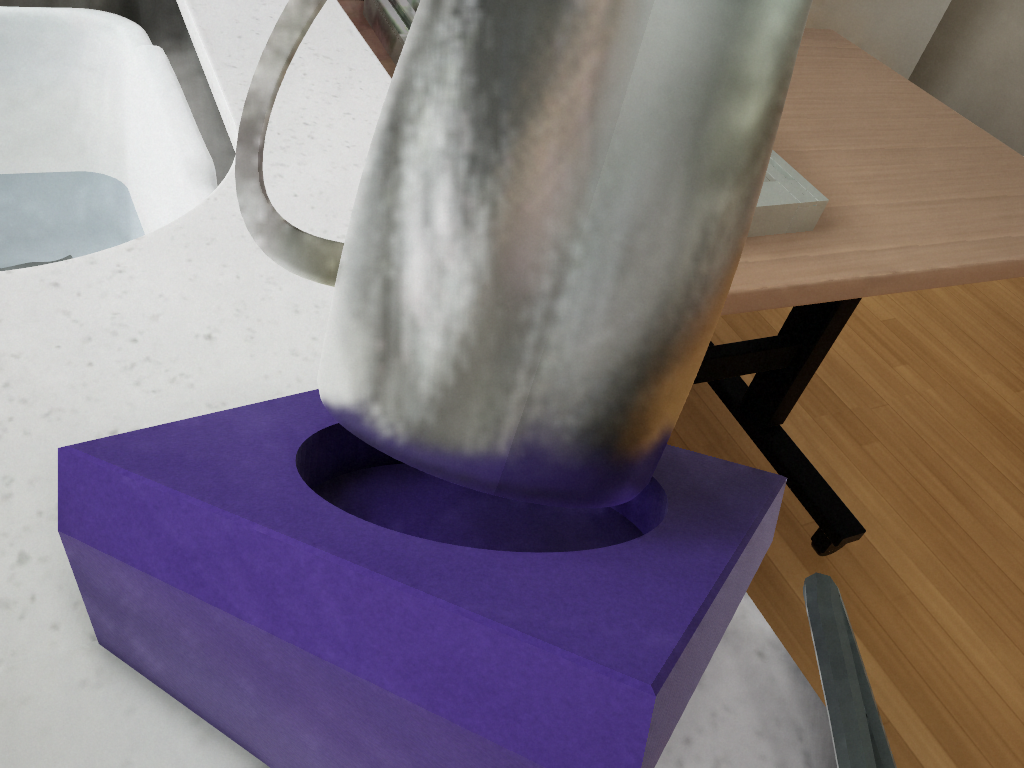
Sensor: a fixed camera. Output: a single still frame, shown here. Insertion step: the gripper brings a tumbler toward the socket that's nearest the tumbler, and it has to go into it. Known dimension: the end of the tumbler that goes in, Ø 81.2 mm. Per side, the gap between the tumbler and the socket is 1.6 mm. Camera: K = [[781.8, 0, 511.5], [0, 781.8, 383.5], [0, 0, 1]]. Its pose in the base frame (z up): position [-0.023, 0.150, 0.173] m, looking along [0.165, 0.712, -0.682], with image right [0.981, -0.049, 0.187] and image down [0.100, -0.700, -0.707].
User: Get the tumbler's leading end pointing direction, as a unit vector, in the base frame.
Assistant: [-0.16, -0.47, -0.87]

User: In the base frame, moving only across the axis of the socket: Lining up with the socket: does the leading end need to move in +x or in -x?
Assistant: +x
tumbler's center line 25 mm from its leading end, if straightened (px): [496, 329]
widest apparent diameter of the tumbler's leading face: 336 px
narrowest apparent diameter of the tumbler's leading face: 104 px
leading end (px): [482, 432]
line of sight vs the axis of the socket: 70°
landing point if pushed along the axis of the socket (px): [479, 458]
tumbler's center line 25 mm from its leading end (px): [514, 333]
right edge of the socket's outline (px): [665, 492]
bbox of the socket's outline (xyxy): [295, 412, 668, 552]

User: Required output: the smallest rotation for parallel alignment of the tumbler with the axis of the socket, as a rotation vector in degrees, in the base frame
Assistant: [-2, -8, 5]

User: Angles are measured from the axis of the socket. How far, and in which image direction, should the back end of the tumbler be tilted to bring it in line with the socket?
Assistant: 9° to the left

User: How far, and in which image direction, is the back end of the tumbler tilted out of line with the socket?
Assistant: 9° to the right

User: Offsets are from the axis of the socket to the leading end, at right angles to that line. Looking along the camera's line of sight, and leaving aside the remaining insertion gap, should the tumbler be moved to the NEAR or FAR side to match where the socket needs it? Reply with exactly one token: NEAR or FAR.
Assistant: NEAR

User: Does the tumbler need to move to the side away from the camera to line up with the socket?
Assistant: No
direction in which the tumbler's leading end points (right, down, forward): [-0.30, 0.93, 0.24]
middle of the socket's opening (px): [484, 467]
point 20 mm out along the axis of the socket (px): [496, 384]
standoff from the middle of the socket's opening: 6.5 mm
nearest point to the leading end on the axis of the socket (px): [488, 441]
